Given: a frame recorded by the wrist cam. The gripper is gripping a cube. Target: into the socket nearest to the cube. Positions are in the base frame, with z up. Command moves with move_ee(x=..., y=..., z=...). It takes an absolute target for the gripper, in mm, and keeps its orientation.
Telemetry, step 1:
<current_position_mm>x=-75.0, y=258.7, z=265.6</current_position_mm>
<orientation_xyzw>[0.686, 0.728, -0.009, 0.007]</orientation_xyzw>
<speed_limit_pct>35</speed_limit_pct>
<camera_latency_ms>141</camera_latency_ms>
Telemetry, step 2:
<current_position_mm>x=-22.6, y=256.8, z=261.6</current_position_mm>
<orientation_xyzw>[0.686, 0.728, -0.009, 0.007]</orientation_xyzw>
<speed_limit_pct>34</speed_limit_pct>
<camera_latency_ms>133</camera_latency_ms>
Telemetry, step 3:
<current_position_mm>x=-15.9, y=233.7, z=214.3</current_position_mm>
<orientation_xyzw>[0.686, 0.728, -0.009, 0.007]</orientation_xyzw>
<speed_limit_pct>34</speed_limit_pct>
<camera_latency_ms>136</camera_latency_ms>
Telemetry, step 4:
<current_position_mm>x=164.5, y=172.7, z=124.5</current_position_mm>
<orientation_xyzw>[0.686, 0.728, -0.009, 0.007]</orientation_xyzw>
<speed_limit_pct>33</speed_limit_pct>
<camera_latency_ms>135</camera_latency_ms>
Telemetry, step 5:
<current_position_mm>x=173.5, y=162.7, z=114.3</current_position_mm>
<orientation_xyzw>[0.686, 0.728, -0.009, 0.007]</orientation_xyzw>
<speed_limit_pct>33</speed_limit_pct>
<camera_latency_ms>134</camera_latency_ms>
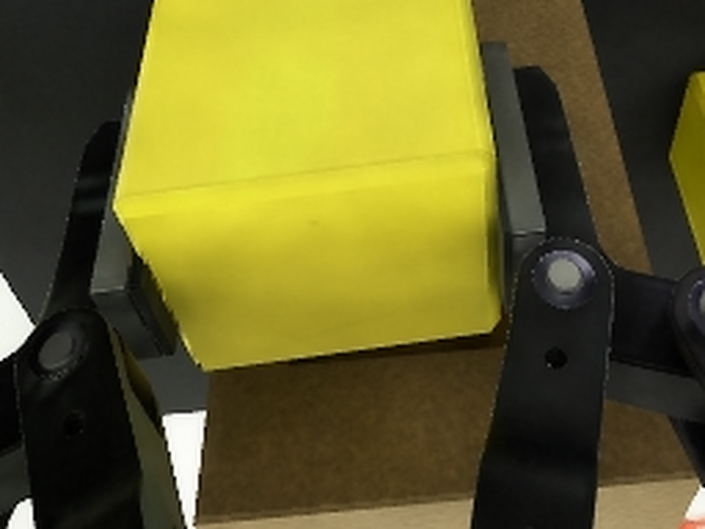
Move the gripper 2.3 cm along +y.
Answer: move_ee(x=173.5, y=185.7, z=114.3)

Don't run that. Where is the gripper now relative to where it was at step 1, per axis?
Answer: x=248.5, y=-96.0, z=-151.3

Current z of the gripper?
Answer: 114.3
